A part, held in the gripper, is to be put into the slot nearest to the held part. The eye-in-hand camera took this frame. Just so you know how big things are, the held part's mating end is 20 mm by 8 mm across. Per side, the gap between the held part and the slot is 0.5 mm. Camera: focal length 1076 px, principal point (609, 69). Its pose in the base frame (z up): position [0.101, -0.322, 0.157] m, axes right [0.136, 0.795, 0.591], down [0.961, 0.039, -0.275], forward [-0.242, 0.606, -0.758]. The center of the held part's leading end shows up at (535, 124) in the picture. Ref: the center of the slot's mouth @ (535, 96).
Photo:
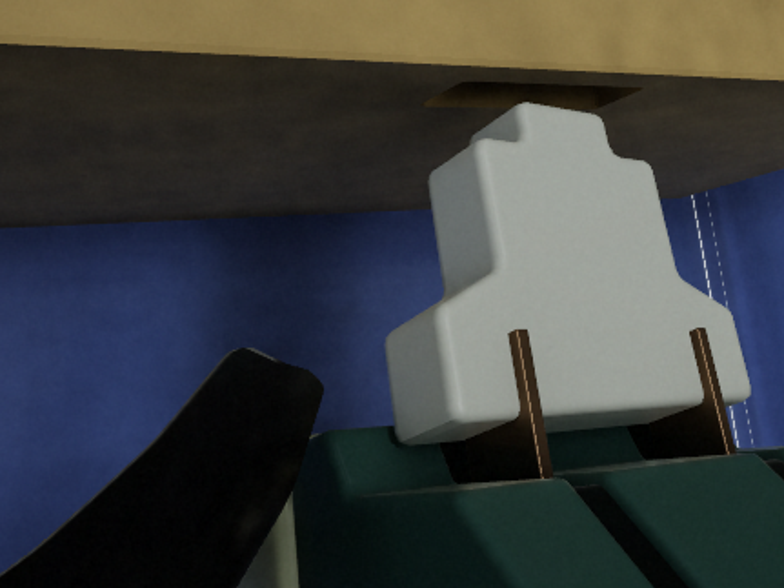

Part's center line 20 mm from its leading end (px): (578, 346)
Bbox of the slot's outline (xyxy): [416, 80, 646, 109]
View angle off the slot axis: 77°
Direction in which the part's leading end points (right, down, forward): [-0.20, -0.88, 0.43]
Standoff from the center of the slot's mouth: 5 mm
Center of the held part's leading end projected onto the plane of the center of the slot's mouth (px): (529, 75)

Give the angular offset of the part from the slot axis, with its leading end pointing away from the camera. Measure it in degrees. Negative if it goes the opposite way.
12

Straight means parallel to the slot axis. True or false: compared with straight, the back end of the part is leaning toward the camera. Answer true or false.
true

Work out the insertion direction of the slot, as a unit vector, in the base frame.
[-1.00, 0.00, 0.00]

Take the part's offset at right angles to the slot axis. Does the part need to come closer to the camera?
No.

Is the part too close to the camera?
Yes.

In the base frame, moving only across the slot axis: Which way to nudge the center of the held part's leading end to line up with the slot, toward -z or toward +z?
-z

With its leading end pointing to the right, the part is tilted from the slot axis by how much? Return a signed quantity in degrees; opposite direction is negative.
-4

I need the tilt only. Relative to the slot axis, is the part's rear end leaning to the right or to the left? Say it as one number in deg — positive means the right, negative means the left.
4

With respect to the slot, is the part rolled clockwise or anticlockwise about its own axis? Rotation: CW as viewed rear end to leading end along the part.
Clockwise

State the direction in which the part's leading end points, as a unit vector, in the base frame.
[-0.98, 0.06, -0.20]

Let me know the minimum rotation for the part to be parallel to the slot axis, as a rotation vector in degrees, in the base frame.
[0, 12, 4]

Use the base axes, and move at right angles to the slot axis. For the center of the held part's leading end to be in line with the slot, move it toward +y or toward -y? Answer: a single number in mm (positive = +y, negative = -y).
5
